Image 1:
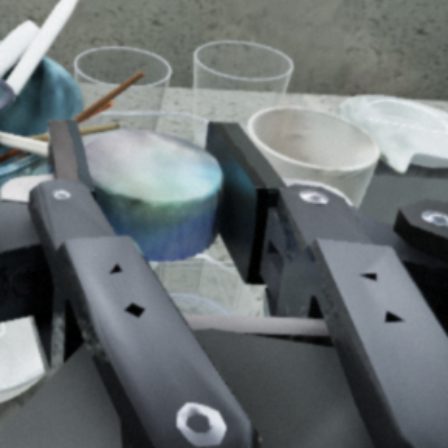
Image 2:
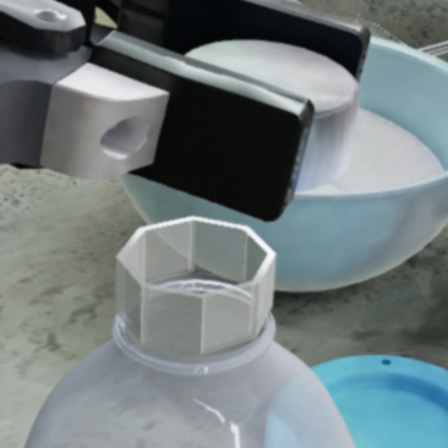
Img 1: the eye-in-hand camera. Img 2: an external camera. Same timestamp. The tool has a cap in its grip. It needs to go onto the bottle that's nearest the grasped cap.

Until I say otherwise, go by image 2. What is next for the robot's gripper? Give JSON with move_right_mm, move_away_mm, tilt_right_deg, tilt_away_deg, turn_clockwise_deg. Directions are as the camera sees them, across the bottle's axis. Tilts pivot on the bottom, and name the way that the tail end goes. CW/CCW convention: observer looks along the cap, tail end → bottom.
{"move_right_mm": -10.1, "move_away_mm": -10.6, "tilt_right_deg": -3, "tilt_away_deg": 1, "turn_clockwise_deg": 0}
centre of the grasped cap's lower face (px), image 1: (144, 217)
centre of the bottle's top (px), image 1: (197, 291)
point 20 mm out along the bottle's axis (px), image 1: (208, 226)
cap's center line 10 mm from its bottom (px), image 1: (148, 181)
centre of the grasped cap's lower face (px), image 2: (259, 148)
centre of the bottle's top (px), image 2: (197, 255)
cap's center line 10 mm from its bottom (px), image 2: (264, 100)
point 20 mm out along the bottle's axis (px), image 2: (201, 157)
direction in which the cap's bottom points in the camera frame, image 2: [-0.18, 0.87, 0.46]
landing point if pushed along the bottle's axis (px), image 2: (254, 228)
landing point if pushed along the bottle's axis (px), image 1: (138, 271)
